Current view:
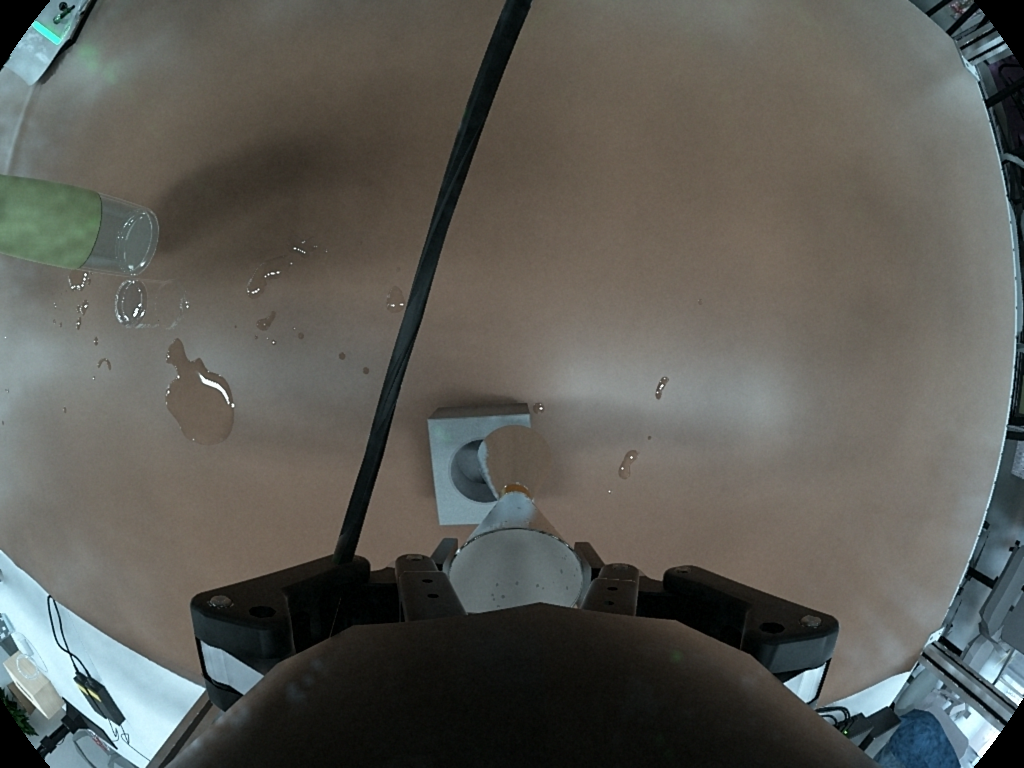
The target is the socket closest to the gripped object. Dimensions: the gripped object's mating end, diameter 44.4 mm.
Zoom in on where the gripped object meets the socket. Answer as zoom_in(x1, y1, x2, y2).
zoom_in(360, 350, 670, 660)
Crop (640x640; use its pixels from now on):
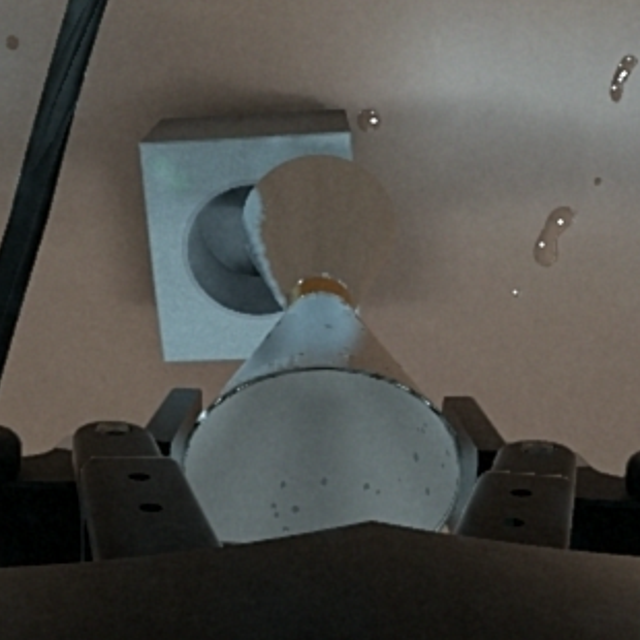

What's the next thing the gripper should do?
Tilt the gripped object's back end 4° toward the viewer, pivoting on its leading end. Move the gripped object 18.5 mm to the left and 18.8 mm away from the viewer. Then guide it straight in.

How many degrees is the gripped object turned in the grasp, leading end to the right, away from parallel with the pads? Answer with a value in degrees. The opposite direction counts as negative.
-1

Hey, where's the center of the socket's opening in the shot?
[256, 251]

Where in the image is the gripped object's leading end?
[319, 227]

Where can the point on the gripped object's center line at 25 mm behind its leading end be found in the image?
[319, 263]

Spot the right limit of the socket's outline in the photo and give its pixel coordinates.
[326, 256]

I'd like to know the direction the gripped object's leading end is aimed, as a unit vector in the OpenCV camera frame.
[0.00, -0.20, 0.98]

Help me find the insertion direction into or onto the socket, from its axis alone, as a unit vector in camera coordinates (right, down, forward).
[-0.01, -0.13, 0.99]

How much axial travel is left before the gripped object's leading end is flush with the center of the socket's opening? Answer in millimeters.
28.1 mm

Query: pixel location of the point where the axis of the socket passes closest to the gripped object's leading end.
[251, 283]

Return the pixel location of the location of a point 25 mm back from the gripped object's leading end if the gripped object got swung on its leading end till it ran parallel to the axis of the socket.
[320, 256]
